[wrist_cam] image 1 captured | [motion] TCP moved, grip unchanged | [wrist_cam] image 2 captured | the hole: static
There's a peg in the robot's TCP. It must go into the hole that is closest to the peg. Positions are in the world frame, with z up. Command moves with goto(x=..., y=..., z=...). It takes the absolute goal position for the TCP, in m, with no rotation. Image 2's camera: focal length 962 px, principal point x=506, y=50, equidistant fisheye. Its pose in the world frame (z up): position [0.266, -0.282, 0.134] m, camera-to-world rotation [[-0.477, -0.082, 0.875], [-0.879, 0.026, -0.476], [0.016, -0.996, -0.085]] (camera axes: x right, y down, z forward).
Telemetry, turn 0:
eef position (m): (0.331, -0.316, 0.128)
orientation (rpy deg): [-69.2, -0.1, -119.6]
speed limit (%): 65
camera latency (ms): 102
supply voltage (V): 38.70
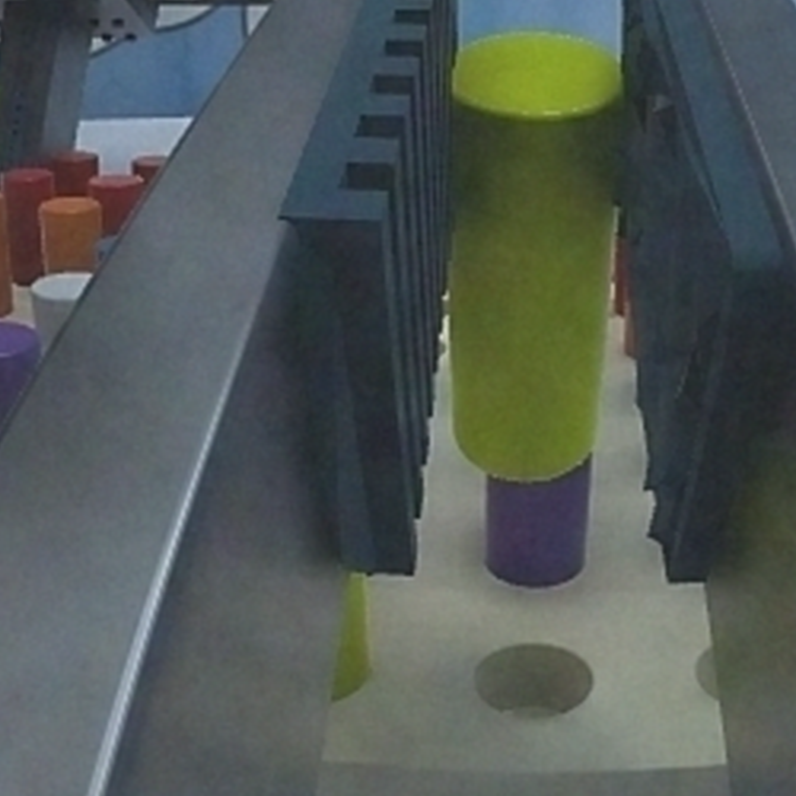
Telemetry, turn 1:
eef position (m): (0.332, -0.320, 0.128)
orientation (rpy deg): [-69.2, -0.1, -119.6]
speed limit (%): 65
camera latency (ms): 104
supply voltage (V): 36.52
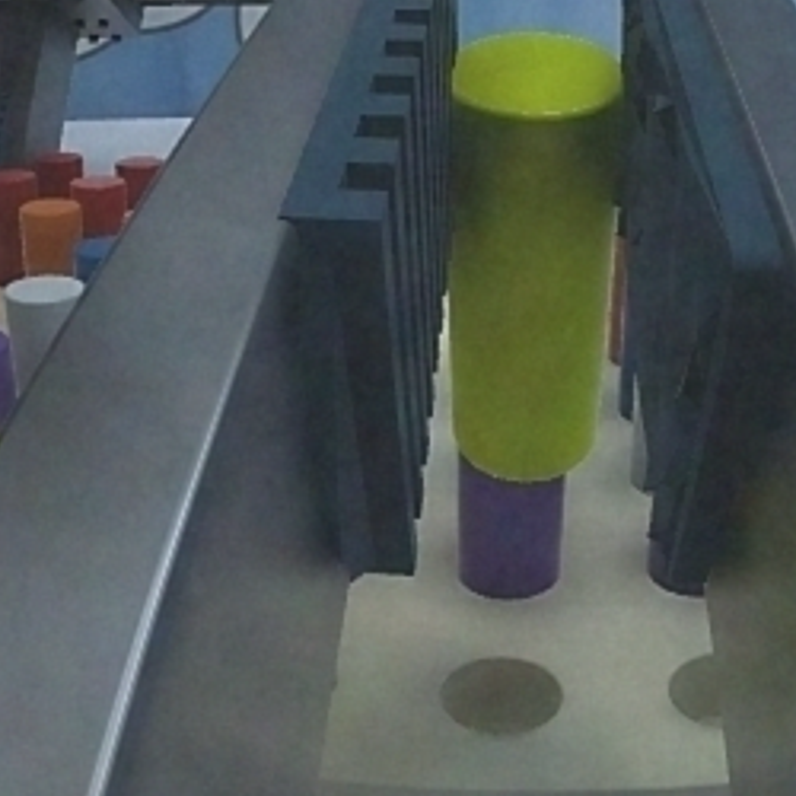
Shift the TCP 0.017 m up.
goto(x=0.332, y=-0.320, z=0.145)
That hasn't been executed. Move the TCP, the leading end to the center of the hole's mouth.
goto(x=0.333, y=-0.318, z=0.091)
